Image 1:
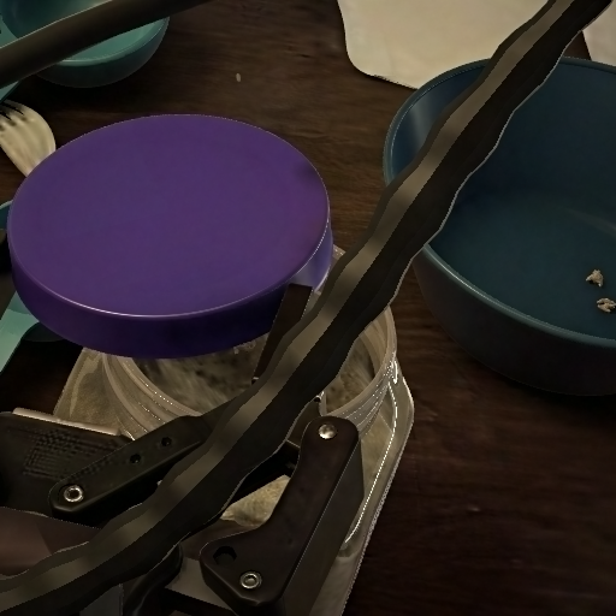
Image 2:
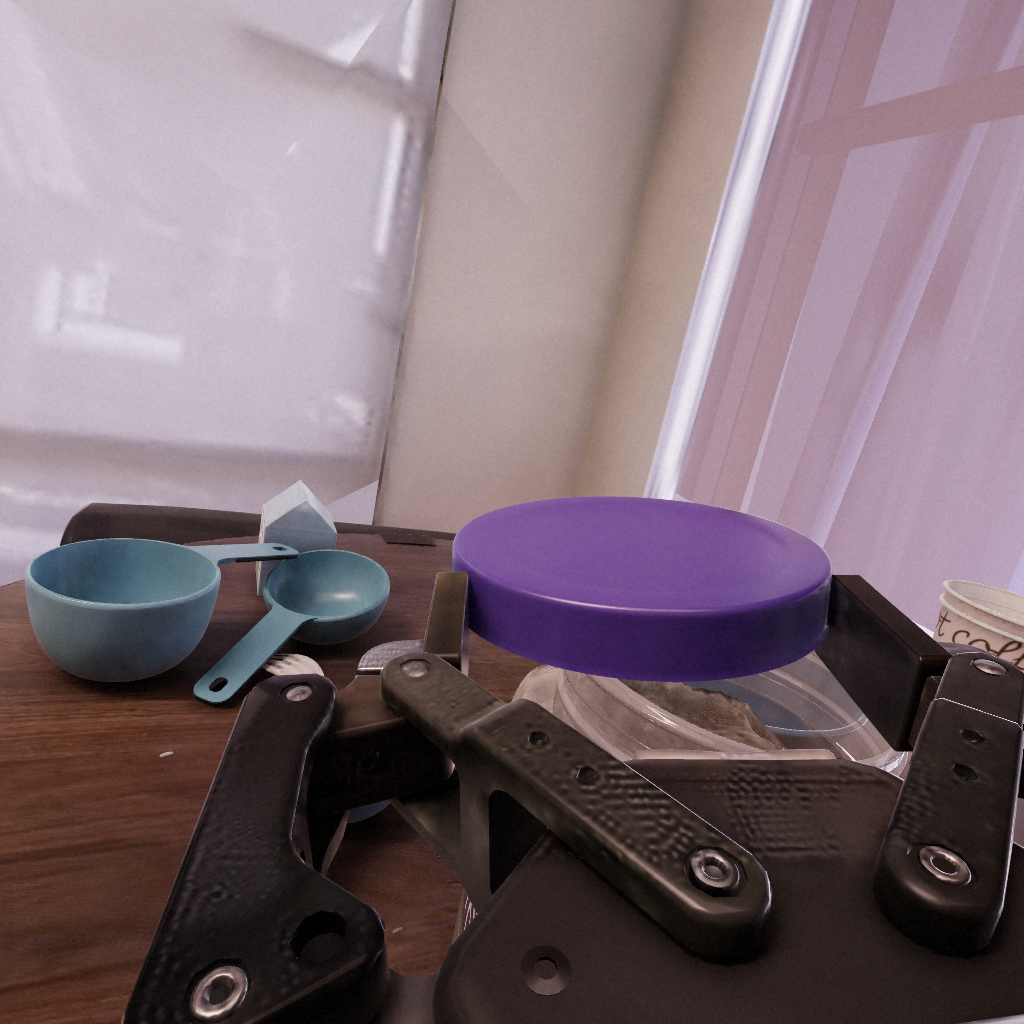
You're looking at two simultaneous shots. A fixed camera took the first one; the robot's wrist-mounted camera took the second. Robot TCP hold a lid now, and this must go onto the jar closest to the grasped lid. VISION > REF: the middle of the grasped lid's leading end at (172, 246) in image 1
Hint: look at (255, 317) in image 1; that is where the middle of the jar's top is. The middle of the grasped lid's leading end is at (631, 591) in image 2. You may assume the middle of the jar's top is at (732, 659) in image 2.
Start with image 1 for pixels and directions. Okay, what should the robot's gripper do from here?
Swing the lid's upper end 11° right and 3° closer to the camera, pivoting on its leading end. Shift the lid 27.5 mm right and 11.6 mm closer to the camera. Then push it straight on.
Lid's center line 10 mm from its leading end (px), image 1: (169, 220)
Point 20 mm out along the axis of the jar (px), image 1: (265, 270)
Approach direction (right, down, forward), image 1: [-0.17, 0.68, 0.71]
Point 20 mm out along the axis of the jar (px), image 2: (756, 589)
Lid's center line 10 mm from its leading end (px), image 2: (633, 555)
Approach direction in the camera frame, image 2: [-0.21, 0.94, 0.26]
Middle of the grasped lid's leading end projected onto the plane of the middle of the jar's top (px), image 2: (620, 629)
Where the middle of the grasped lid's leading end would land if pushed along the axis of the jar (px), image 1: (168, 273)
